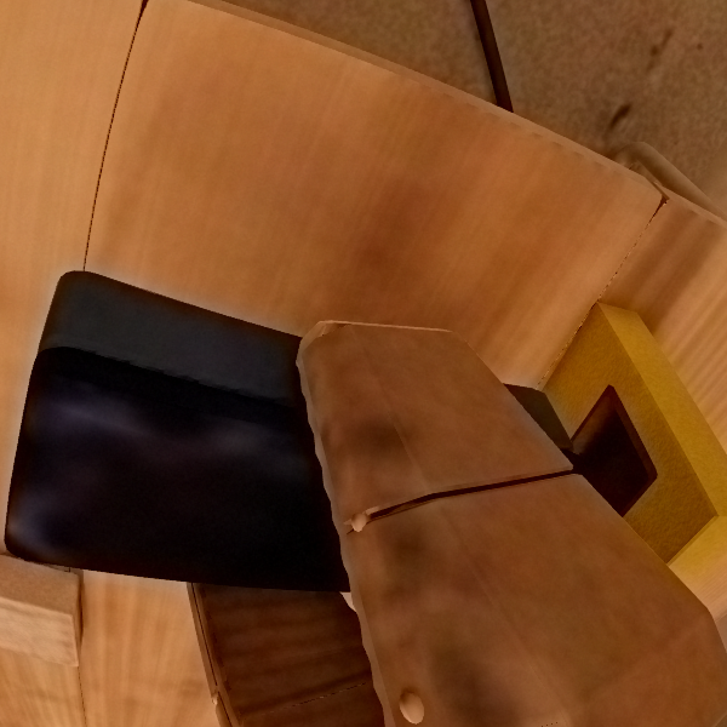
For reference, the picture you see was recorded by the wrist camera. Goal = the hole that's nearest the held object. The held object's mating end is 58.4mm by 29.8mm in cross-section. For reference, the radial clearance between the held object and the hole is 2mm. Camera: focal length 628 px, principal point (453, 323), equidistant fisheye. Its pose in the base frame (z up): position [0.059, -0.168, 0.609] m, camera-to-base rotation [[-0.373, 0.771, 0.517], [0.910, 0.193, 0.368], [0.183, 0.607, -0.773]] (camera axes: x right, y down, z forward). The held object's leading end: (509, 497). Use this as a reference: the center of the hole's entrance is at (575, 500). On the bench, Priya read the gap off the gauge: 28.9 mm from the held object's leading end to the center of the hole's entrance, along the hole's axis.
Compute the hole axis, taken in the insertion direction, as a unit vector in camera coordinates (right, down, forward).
[0.91, 0.19, 0.37]
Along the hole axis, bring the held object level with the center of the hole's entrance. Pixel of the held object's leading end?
(591, 503)
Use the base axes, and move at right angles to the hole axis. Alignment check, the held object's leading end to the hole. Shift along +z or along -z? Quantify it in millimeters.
6.2 mm -z
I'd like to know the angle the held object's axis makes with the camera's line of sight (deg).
49.0
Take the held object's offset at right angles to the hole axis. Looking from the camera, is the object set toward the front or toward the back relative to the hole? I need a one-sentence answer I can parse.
It is set toward the front.
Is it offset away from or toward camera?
Toward
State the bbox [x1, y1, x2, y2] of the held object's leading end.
[443, 392, 593, 592]
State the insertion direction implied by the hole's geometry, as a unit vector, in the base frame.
[0.00, 1.00, 0.00]
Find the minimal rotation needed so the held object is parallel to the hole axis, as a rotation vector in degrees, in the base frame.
[7, 0, 10]
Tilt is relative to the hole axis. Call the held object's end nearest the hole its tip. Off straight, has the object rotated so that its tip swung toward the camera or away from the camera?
Away from the camera
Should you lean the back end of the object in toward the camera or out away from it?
away
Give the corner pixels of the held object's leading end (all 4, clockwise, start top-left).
(547, 392), (593, 475), (471, 592), (443, 513)
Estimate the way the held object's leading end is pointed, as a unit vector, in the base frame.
[0.17, 0.98, -0.13]
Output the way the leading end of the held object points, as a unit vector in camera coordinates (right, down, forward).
[0.81, 0.24, 0.54]
